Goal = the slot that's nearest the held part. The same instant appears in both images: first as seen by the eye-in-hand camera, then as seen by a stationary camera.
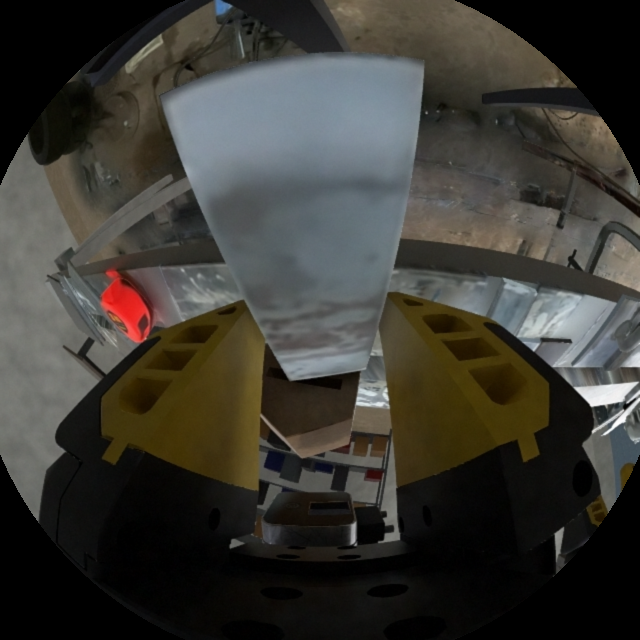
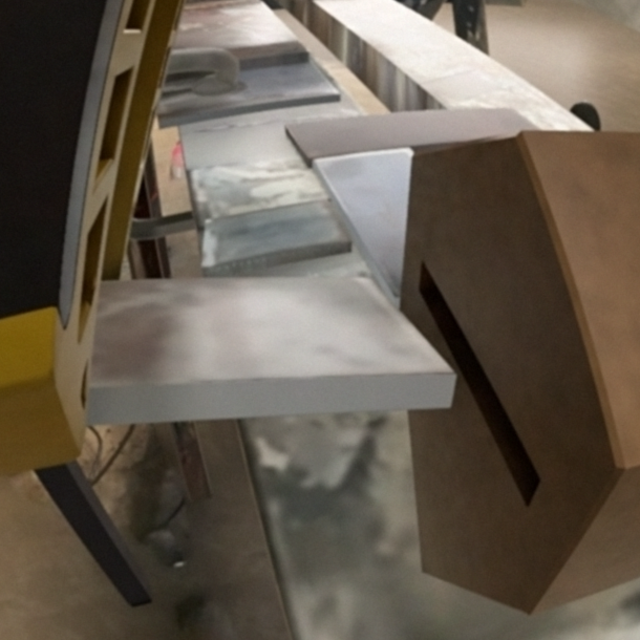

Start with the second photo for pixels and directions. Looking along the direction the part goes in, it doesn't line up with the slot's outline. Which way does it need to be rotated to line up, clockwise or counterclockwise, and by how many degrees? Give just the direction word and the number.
clockwise 20
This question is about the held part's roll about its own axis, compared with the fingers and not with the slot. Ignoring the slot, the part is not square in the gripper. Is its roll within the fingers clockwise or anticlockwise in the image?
Anticlockwise
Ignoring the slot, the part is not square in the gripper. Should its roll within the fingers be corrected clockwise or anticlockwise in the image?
Clockwise
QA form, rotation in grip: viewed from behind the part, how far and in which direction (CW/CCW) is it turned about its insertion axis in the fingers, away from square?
7° CCW
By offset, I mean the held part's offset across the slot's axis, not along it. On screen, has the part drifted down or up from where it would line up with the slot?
Up
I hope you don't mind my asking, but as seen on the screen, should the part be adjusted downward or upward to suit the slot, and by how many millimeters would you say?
Downward, 6.6 mm
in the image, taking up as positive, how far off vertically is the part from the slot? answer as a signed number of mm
+6.6 mm
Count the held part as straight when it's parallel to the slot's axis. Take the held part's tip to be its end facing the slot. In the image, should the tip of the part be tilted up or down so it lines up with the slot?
up
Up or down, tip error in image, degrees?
Down 8°
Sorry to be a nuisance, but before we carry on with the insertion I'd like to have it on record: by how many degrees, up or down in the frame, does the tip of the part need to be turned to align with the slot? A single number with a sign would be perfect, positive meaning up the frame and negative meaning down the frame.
+8°
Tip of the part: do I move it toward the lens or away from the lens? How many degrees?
Toward the lens, 5°
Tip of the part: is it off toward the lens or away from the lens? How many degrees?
Away from the lens, 5°
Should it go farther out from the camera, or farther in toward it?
Farther in toward the camera, 11.6 mm.
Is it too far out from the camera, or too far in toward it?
Too far out from the camera, 11.6 mm.
